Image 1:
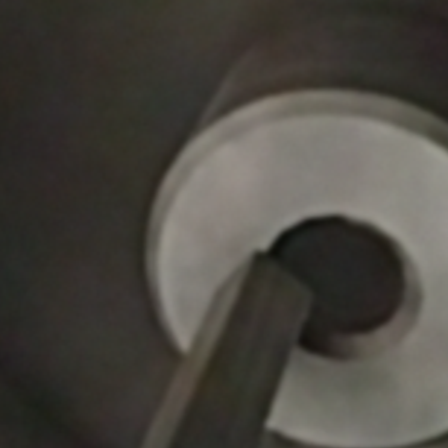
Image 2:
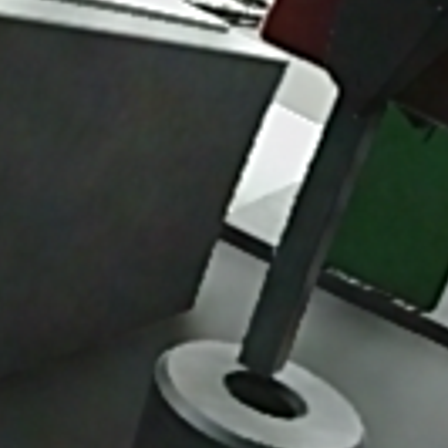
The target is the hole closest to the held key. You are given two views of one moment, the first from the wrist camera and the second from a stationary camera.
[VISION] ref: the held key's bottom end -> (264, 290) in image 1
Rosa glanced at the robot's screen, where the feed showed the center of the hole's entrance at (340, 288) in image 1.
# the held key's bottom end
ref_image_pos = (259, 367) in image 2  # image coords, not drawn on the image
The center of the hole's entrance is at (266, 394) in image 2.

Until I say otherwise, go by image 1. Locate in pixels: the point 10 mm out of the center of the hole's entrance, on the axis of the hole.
(324, 337)
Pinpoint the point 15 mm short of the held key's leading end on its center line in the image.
(232, 369)
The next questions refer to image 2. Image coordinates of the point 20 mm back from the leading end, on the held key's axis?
(292, 274)
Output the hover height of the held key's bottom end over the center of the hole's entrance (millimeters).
1.7
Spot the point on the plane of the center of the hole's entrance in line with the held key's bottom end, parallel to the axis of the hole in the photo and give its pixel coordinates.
(256, 374)
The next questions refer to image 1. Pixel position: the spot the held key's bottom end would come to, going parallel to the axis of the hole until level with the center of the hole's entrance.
(268, 282)
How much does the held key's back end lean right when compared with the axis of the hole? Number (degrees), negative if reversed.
0
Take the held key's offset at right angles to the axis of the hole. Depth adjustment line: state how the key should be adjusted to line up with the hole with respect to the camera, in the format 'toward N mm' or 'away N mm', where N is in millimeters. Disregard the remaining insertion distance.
toward 2.5 mm
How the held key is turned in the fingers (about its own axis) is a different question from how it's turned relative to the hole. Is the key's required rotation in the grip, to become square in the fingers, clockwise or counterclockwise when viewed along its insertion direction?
Clockwise
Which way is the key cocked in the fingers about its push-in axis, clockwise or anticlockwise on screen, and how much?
anticlockwise, 12°
